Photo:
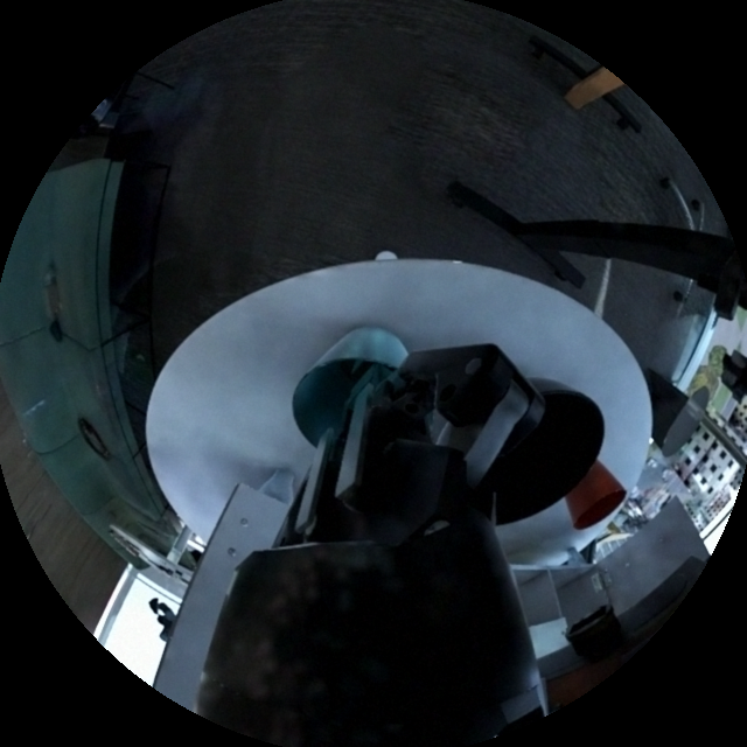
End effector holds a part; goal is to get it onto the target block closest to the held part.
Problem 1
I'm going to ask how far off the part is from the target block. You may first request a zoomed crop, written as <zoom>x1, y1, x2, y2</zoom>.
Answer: <zoom>310, 320, 430, 440</zoom>
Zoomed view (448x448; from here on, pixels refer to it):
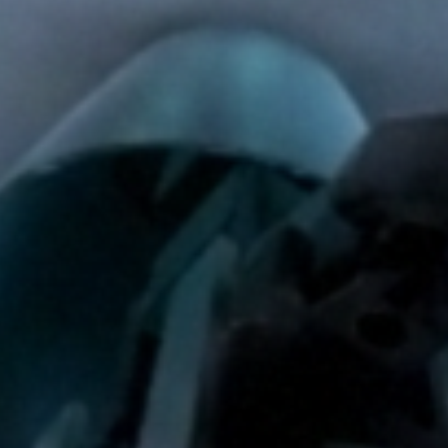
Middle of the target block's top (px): (241, 201)
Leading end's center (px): (253, 249)
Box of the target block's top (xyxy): [151, 117, 333, 278]
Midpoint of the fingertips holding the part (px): (252, 274)
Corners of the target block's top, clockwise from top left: (230, 117), (333, 194), (251, 278), (151, 207)
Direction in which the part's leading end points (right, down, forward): [0.06, -0.37, 0.93]
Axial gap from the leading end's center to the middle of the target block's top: 17.4 mm
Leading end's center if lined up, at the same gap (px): (235, 245)
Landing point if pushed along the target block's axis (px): (258, 205)

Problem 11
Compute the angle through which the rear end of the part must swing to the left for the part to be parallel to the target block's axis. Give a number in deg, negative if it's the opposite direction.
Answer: 0

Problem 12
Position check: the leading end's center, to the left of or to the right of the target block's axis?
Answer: Right

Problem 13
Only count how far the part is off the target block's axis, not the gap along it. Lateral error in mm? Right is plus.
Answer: 3.3 mm

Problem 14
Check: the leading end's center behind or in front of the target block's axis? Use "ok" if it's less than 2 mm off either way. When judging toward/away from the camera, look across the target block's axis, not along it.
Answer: ok

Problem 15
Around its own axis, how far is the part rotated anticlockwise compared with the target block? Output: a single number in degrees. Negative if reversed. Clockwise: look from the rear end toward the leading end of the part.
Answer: 0
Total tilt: 6°
